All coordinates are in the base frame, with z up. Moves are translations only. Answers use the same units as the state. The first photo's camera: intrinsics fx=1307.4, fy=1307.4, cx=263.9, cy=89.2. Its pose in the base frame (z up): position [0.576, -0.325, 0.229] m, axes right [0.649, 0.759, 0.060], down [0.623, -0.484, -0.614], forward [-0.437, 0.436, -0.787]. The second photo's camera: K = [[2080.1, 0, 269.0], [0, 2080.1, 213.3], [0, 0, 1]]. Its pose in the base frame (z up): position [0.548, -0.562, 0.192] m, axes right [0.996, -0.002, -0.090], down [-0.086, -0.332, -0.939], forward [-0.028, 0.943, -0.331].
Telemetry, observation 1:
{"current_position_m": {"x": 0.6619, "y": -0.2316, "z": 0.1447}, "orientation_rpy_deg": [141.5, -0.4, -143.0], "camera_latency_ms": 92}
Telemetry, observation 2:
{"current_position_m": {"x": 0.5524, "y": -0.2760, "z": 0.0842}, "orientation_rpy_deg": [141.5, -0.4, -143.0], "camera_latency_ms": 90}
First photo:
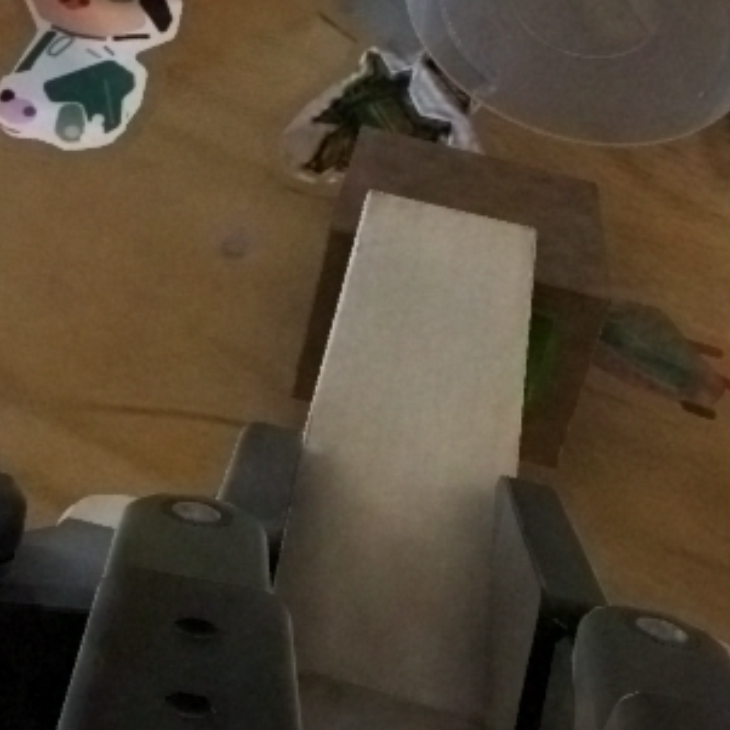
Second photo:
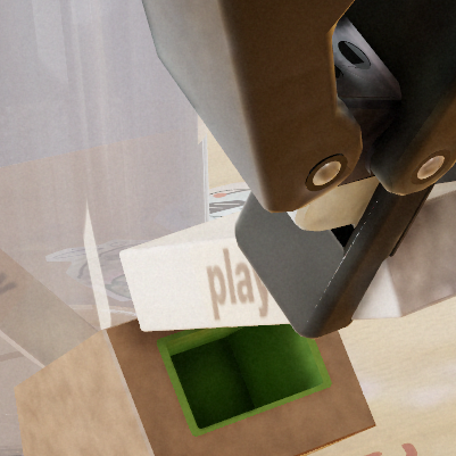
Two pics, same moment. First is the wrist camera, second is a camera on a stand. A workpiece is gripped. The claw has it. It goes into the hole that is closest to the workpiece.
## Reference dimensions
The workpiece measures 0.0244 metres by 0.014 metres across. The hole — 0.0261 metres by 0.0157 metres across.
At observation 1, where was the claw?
{"x": 0.6619, "y": -0.2316, "z": 0.1447}

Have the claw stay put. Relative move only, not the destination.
{"x": 0.0000, "y": 0.0000, "z": 0.0000}
